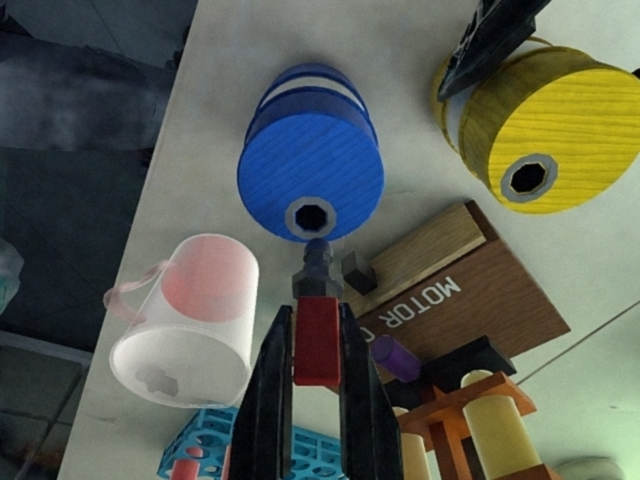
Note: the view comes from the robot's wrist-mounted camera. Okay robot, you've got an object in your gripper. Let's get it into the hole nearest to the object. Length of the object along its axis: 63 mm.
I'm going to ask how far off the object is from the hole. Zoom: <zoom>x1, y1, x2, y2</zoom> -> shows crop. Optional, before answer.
<zoom>250, 160, 420, 330</zoom>
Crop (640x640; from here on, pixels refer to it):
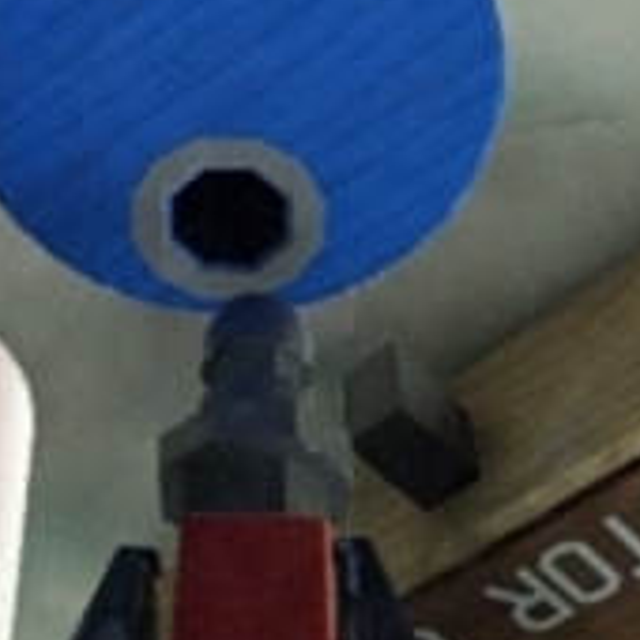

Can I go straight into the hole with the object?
Not yet. Swing the object's back end 10 degrees closer to the camera, pivoting on its leading end. Move the object 3 mm left and 6 mm closer to the camera. Then guide it straight in.
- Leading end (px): [256, 320]
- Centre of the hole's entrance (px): [228, 221]
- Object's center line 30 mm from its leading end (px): [254, 550]
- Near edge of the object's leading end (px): [257, 288]
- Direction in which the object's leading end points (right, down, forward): [0.00, -0.72, 0.69]
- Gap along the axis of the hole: 11 mm
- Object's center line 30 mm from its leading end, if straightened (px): [258, 514]
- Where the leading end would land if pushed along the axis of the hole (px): [256, 262]
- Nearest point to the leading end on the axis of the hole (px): [227, 279]
